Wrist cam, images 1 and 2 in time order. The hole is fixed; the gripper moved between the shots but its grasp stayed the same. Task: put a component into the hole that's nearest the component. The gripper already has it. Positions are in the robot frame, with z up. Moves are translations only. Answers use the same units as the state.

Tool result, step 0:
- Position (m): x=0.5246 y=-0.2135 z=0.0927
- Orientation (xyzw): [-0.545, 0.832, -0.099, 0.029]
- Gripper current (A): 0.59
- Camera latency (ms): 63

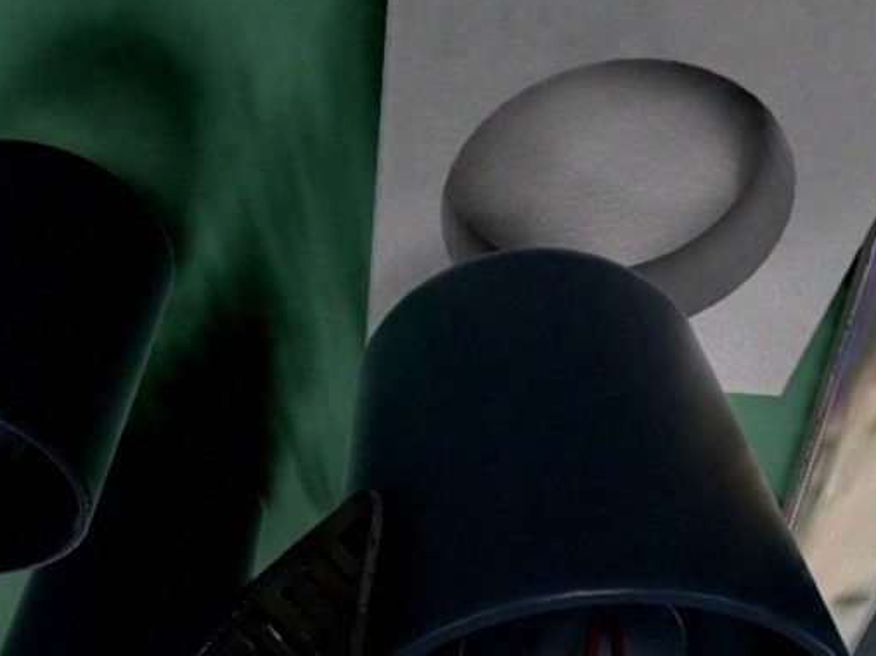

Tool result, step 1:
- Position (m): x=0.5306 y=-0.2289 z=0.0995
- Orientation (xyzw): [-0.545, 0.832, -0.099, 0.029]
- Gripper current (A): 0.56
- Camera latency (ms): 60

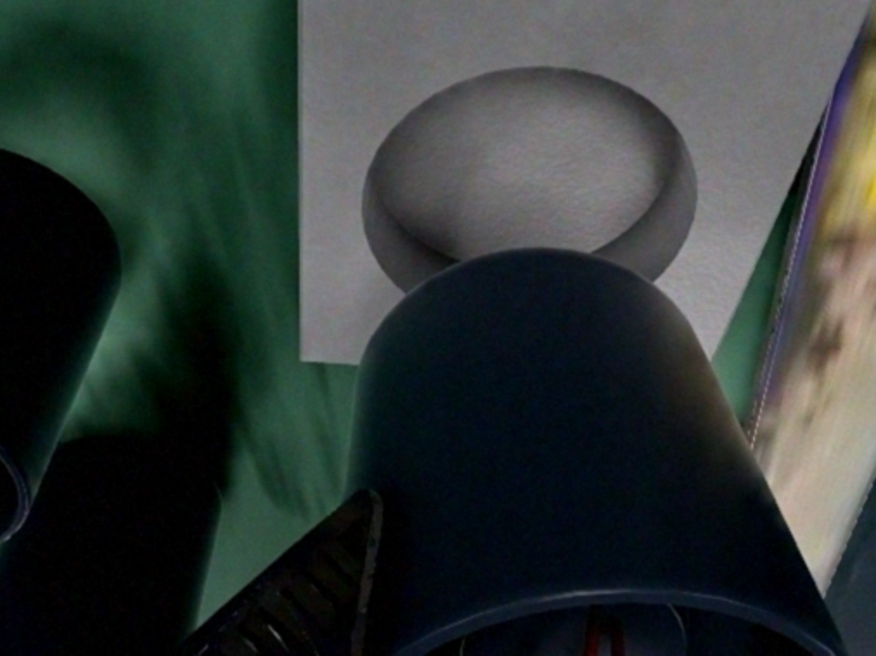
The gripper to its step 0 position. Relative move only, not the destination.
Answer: x=-0.0060 y=0.0154 z=-0.0068
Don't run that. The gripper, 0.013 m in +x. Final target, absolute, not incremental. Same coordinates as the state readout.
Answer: x=0.5436 y=-0.2289 z=0.0995
